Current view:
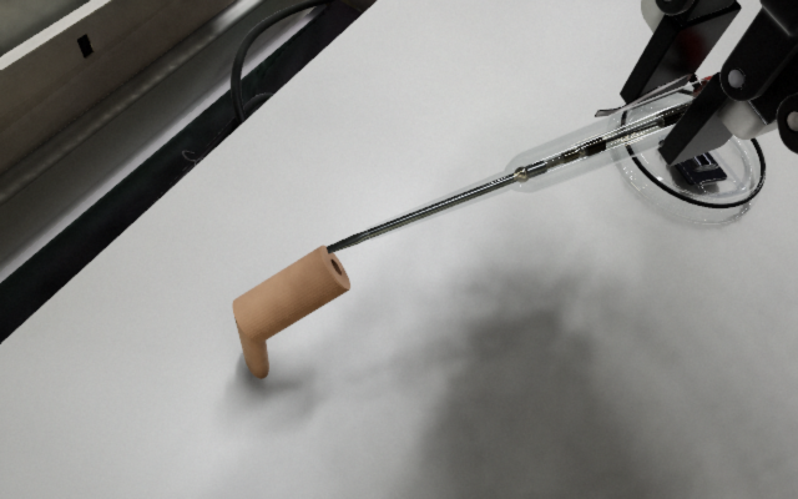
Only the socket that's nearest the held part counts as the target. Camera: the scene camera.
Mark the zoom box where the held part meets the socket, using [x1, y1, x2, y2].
[270, 150, 420, 300]
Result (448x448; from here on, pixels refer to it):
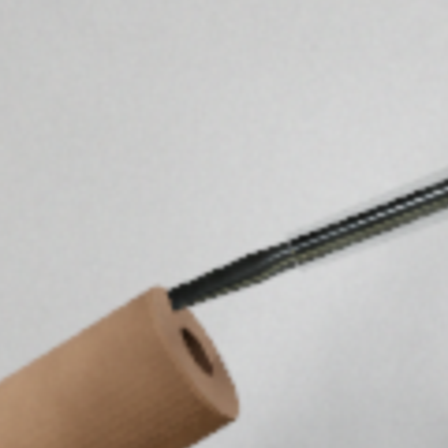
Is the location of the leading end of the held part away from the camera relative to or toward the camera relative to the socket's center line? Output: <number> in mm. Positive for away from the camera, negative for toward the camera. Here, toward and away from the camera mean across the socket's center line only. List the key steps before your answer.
Leading end at (169, 301), socket at (197, 351)
Gap along the axis ≈ 1.5 mm
Pushed straight in, it lands at (157, 309)
Its miss has a component of 11.5 px toward the camera
Scale that way ≈ 2.4 px/mm
Offset = 11.5 / 2.4 = 4.8 mm
=> -4.8
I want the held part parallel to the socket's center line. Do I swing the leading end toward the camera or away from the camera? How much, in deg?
11° away
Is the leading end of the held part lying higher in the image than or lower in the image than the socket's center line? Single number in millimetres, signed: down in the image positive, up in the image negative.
-6.0
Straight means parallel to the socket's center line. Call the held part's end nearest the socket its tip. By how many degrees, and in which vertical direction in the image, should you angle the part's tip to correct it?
10° down
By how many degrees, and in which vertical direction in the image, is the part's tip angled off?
10° up
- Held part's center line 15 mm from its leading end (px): (305, 248)
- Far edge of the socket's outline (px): (202, 347)
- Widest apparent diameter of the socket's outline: 58 px
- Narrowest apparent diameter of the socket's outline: 14 px
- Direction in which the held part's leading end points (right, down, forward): [-0.93, 0.37, -0.06]
